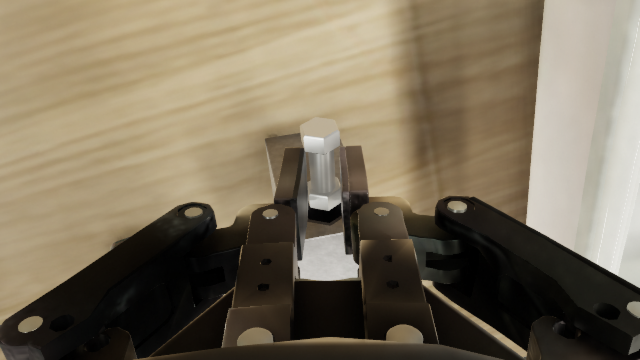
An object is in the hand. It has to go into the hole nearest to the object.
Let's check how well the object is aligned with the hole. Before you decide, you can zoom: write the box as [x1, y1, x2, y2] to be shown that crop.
[190, 100, 410, 320]
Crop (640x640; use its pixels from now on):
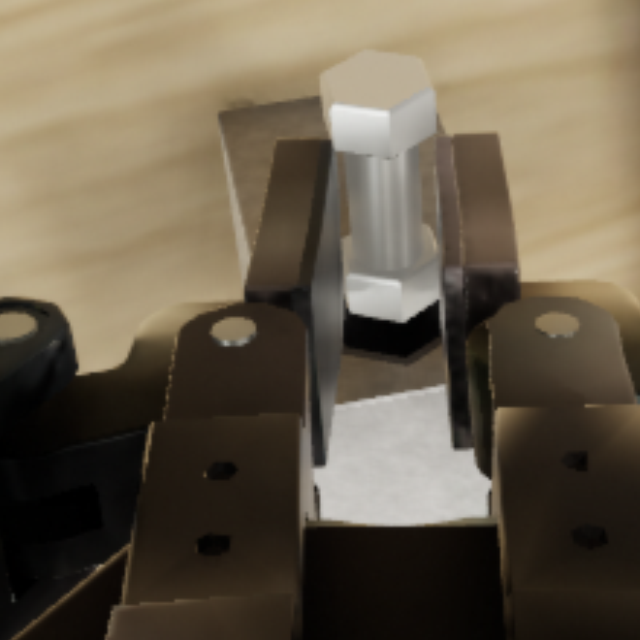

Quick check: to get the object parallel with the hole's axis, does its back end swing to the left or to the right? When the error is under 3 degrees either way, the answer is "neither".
neither

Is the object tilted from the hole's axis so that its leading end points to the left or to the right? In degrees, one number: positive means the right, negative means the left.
-0.1

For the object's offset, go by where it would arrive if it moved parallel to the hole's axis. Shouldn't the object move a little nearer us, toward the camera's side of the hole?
No

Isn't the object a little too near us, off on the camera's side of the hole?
Yes

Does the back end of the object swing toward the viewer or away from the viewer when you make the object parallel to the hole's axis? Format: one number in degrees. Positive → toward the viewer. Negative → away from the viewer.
-1.2
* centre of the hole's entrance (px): [393, 317]
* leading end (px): [391, 290]
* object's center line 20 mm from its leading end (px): [382, 159]
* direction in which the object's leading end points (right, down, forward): [0.06, 0.77, 0.63]
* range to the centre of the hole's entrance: 21.8 cm
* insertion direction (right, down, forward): [0.06, 0.79, 0.62]
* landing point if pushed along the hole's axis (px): [396, 352]
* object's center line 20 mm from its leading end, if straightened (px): [381, 157]
